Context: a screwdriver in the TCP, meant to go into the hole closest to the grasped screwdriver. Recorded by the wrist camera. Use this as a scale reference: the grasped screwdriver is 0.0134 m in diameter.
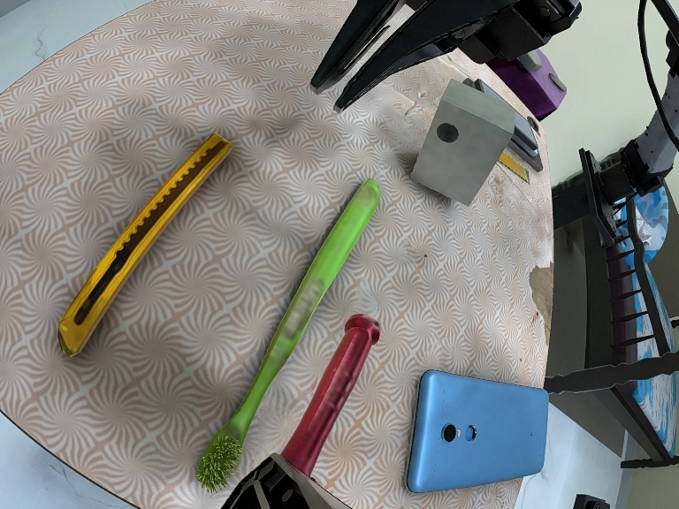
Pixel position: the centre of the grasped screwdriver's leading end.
(364, 326)
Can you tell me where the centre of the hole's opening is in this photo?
(447, 133)
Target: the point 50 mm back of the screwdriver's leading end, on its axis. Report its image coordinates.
(311, 433)
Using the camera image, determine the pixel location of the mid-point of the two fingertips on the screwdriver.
(280, 484)
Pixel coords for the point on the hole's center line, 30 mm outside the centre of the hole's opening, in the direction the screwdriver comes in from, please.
(437, 157)
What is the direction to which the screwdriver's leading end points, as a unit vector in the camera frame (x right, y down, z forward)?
[0.34, -0.42, 0.84]
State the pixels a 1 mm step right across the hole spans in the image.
1.6
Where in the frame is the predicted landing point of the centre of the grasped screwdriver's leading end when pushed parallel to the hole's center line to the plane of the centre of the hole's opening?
(446, 136)
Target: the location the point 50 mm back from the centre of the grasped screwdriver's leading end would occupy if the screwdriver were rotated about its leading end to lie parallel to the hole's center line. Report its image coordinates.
(303, 449)
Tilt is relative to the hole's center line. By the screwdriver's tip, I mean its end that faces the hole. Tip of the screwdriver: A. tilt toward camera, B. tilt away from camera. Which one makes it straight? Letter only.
A
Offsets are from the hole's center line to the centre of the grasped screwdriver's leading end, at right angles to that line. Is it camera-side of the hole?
No.
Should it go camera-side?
Yes.
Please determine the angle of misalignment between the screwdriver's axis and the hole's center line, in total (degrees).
26 deg
